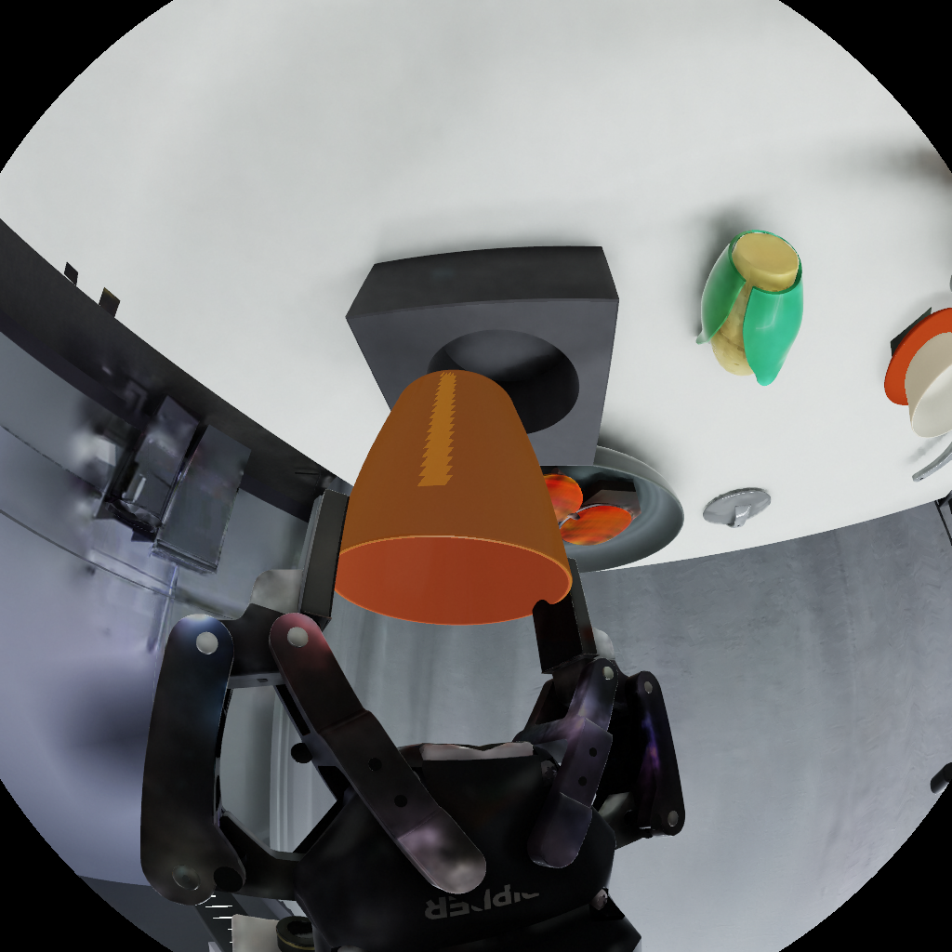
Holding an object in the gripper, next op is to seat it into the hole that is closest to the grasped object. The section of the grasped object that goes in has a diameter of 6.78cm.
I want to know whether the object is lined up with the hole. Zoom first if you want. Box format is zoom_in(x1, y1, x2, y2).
zoom_in(300, 310, 710, 720)
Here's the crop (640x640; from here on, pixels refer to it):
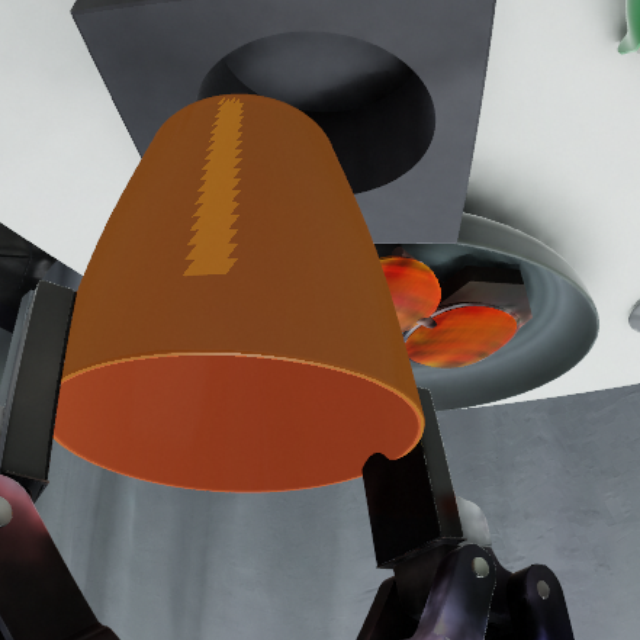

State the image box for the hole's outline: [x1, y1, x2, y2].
[194, 31, 435, 197]

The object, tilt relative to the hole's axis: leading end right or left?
Left

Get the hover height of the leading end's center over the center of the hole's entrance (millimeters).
13.9

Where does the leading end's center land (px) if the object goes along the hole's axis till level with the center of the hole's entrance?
(247, 127)

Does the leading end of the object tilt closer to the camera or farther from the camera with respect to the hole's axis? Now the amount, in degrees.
7.7 degrees farther

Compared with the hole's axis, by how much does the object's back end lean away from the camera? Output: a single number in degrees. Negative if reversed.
-7.7

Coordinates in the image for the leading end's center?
(241, 164)

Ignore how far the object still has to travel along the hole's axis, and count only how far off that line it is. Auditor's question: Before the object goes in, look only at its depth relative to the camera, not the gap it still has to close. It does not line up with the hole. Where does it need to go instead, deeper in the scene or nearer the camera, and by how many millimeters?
Nearer the camera, 4.1 mm

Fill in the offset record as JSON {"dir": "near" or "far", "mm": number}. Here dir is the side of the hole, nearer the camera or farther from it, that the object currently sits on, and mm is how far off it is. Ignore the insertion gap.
{"dir": "far", "mm": 4.1}

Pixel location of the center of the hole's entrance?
(314, 126)

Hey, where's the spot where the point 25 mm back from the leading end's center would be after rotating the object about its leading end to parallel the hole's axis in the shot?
(229, 241)

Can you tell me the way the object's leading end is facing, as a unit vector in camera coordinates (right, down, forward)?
[0.00, -0.80, 0.60]

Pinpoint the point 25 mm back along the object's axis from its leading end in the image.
(238, 235)

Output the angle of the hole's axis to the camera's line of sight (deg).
47.7
